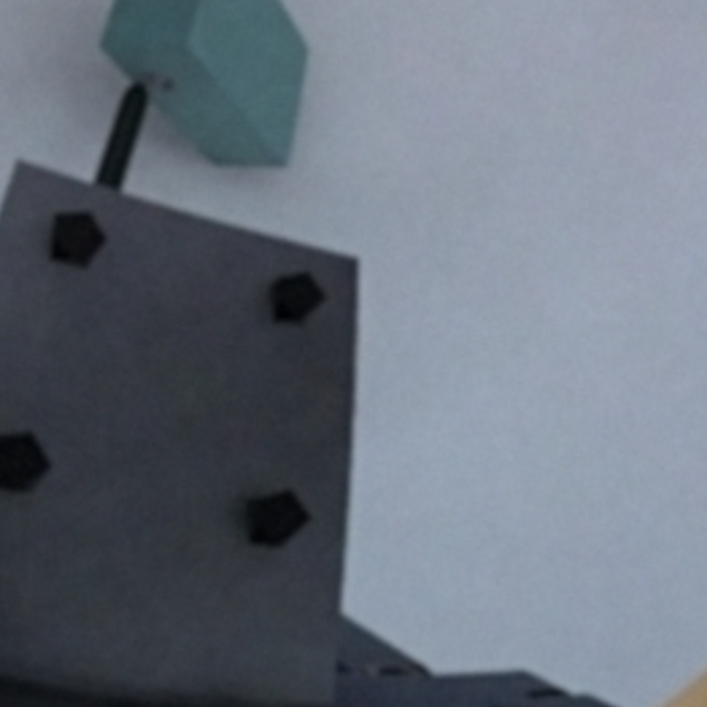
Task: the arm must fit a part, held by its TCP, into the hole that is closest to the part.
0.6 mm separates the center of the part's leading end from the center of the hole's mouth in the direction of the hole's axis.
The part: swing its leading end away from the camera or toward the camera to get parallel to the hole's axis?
toward

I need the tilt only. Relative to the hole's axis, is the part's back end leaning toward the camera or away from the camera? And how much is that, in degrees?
9 deg toward

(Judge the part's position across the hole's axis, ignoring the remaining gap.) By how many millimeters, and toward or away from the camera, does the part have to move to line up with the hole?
2.7 mm toward the camera.
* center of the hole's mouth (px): (157, 82)
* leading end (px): (140, 83)
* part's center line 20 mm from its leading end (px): (120, 146)
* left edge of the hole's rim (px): (141, 77)
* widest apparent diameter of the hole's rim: 33 px
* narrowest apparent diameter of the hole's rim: 14 px
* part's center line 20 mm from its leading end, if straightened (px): (120, 151)
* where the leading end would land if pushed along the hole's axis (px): (140, 81)
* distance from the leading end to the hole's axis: 5.0 mm
